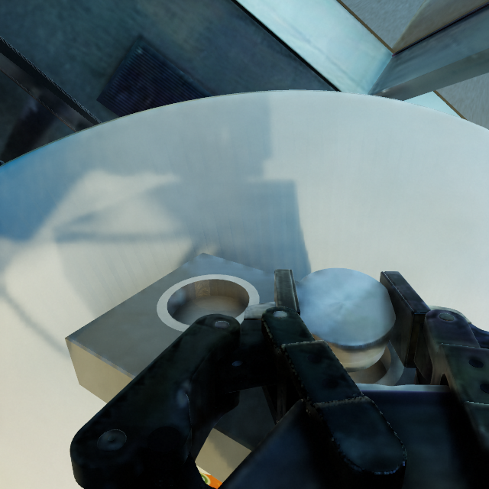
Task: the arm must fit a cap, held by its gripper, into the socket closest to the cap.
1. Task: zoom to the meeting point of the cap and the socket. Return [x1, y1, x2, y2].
[210, 250, 420, 460]
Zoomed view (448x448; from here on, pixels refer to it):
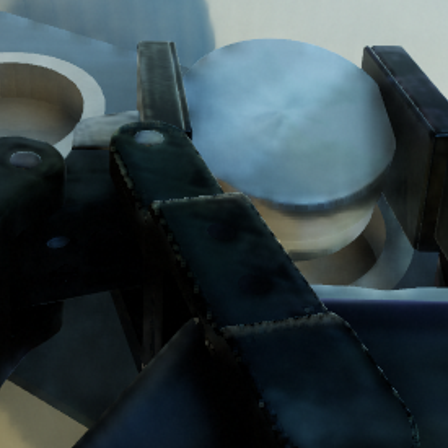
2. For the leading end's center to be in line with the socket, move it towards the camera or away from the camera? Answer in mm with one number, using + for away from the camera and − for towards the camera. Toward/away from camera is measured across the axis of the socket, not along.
-5.3
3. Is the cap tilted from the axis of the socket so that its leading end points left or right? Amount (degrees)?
3° left
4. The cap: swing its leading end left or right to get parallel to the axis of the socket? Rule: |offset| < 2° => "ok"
Right
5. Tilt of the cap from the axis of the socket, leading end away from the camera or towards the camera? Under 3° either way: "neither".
Away
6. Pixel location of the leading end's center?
x=273, y=174
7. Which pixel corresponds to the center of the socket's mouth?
x=271, y=214
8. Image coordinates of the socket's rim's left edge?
x=164, y=200
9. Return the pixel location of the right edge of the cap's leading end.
x=376, y=189
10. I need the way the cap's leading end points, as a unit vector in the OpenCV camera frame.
[0.05, 0.77, 0.64]
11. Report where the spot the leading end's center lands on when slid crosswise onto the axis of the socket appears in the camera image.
x=272, y=192
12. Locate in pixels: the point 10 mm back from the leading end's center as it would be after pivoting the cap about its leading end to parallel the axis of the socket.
x=275, y=131
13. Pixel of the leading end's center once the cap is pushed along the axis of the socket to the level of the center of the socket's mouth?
x=271, y=195
